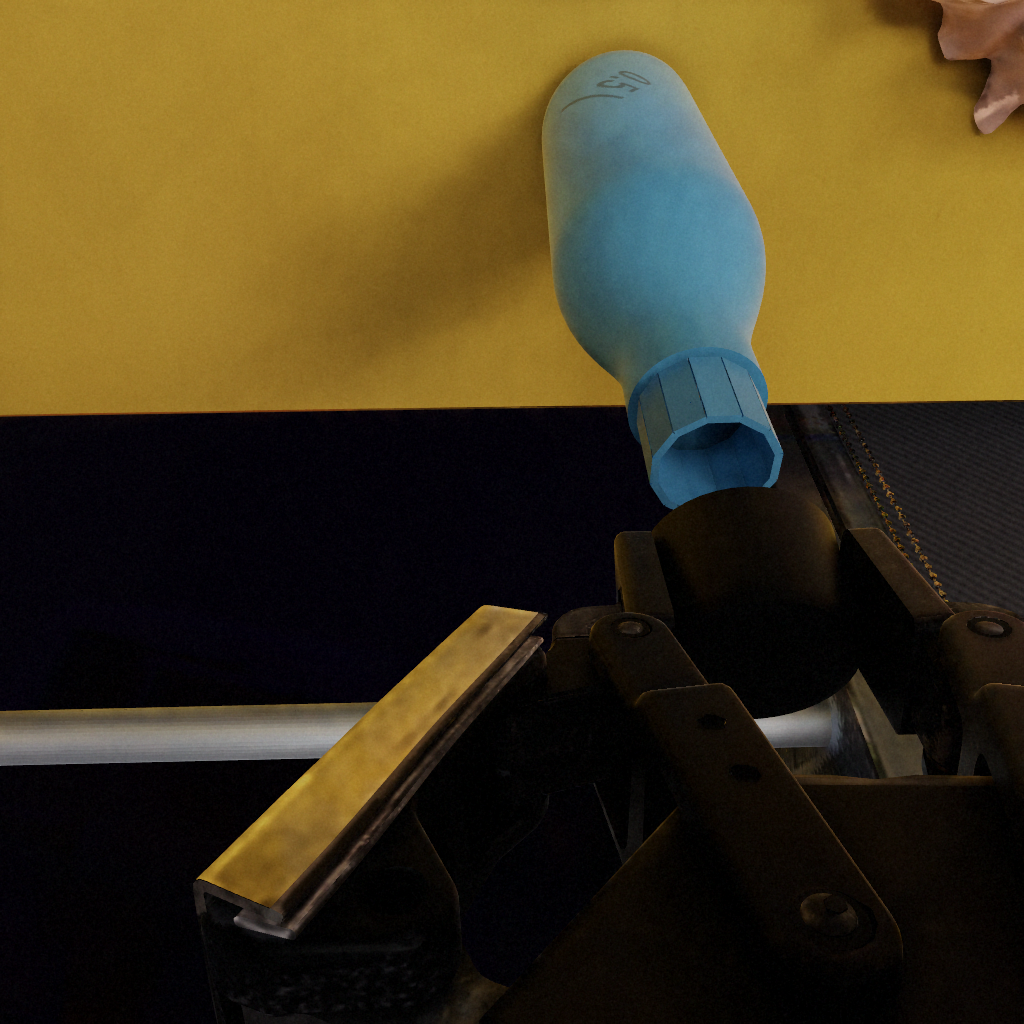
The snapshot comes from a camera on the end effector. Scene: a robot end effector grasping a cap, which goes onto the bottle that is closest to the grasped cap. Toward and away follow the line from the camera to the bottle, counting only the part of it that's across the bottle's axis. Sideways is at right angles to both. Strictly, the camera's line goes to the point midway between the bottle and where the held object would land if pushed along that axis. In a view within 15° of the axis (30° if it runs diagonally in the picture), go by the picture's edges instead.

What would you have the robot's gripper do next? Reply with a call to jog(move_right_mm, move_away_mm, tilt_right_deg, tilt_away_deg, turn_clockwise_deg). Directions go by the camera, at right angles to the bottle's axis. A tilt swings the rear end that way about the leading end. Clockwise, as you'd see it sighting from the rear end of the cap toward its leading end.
jog(1.0, 10.3, 4, -1, 0)
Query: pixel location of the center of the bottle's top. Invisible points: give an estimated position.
(715, 469)
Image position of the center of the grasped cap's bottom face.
(737, 554)
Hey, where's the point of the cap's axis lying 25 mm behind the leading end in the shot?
(757, 657)
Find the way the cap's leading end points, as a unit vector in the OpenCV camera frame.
[0.04, -0.70, 0.71]
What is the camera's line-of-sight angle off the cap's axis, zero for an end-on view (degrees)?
48 degrees
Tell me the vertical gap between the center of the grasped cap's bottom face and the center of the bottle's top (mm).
38.3 mm
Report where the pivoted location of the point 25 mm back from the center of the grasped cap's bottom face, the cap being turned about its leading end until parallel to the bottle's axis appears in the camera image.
(766, 652)
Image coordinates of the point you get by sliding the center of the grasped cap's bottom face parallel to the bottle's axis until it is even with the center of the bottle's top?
(701, 438)
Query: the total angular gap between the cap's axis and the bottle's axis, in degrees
4 degrees
